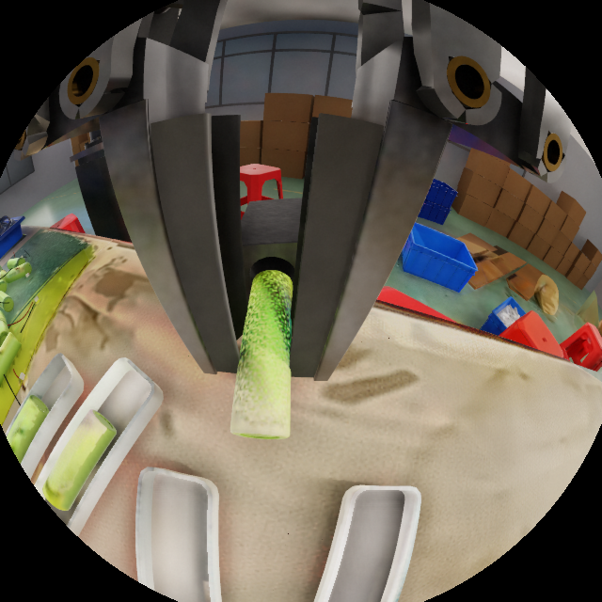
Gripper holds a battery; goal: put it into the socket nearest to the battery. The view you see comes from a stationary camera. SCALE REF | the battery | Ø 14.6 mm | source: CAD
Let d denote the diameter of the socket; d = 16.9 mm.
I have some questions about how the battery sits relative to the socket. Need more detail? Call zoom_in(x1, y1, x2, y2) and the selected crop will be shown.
zoom_in(170, 220, 390, 440)
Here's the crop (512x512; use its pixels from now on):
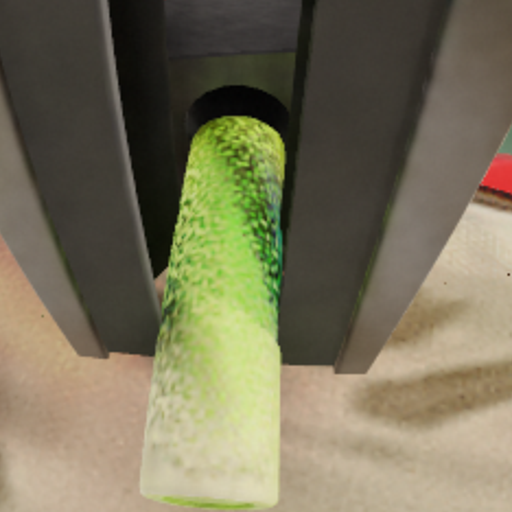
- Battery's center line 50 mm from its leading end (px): [209, 485]
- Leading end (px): [238, 148]
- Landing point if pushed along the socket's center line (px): [239, 142]
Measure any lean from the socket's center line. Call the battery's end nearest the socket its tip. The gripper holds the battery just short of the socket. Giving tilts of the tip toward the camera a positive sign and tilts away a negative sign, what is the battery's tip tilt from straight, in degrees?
+3°
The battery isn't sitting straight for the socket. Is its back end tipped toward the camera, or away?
Away
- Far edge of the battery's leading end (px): [235, 179]
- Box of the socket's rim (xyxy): [184, 84, 293, 168]
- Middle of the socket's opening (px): [238, 129]
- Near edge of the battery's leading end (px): [242, 112]
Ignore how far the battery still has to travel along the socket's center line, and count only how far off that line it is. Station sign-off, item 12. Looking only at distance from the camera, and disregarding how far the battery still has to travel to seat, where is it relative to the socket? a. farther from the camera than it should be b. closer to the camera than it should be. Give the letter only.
a
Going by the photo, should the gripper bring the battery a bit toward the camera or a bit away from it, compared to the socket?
A bit toward the camera, 2.7 mm.
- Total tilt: 3°
